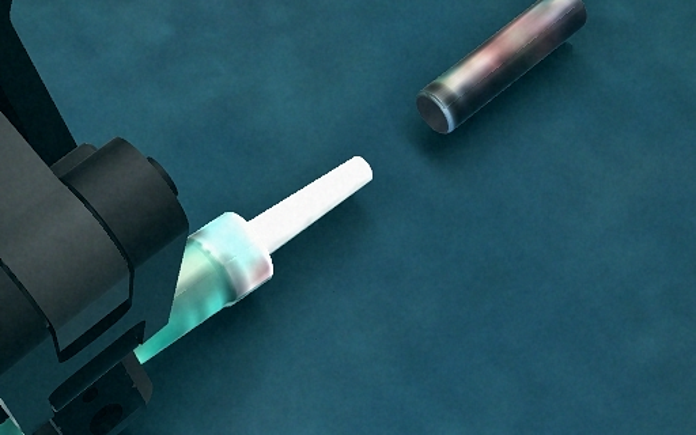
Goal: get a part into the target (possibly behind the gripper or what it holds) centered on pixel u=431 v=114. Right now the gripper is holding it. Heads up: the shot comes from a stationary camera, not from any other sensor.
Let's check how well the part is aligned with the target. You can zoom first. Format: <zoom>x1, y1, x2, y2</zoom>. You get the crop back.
<zoom>270, 60, 550, 340</zoom>
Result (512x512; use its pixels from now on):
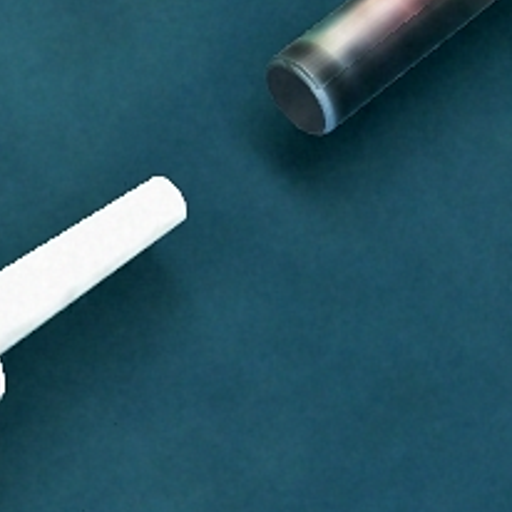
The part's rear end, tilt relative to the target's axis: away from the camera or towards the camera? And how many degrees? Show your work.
If it were straight, the part would be seen about 68° from end-on
It's seen about 63° from end-on
Its rear end leans 68 - 63 = 5° towards the camera, so its leading end points away from the camera
Answer: 5° towards
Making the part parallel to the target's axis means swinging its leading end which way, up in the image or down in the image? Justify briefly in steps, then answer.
Leading end at (169, 198)
20 mm back along its center line: (35, 288)
If it were straight, that would be at (38, 301)
The difference has a component of 11.5 px up in the image
At about 9.0 px/mm, that's 11.5 / 9.0 = 1.3 mm
Its rear end leans asin(1.3 / 20) = 4° that way, so its leading end points down in the image
Answer: Up
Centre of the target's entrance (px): (294, 99)
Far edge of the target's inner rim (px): (281, 110)
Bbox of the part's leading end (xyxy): [151, 175, 187, 221]
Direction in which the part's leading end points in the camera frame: [0.74, -0.51, 0.43]
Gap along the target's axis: 20.4 mm
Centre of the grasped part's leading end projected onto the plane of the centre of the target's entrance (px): (296, 99)
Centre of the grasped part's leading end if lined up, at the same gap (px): (168, 198)
